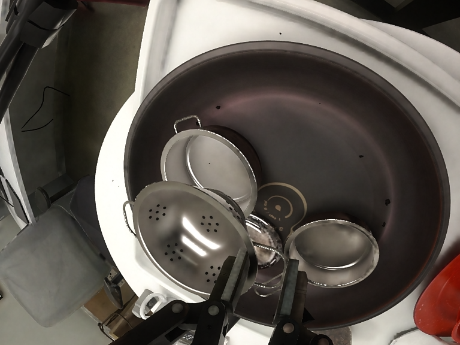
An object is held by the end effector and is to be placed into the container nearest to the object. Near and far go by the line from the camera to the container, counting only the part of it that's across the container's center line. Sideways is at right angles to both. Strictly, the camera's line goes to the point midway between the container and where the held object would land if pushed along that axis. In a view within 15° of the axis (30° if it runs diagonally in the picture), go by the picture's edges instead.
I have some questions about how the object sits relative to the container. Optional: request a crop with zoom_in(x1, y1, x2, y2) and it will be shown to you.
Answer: zoom_in(160, 70, 400, 310)
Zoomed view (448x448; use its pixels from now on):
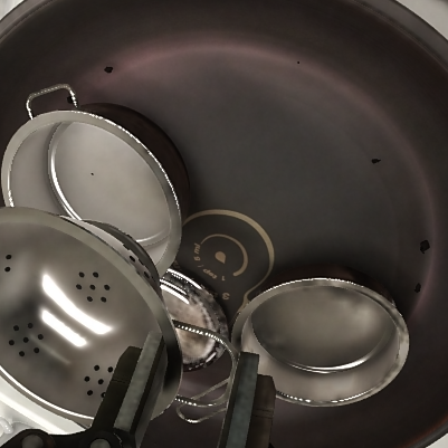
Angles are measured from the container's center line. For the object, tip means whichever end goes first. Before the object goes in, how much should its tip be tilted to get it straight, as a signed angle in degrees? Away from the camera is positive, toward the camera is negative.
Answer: -5°
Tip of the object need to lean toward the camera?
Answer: Yes
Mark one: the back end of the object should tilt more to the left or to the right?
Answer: right
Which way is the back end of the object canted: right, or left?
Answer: It's canted left.
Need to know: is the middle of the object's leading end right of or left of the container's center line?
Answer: Right
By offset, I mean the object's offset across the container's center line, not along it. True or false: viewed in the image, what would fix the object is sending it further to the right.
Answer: False
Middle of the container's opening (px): (82, 210)
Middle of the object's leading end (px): (100, 278)
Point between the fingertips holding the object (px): (200, 358)
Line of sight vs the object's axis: 43°
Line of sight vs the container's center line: 43°
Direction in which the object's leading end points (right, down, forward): [0.40, -0.35, 0.85]
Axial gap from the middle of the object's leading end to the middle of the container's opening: 29 mm
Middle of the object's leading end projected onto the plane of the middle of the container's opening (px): (127, 243)
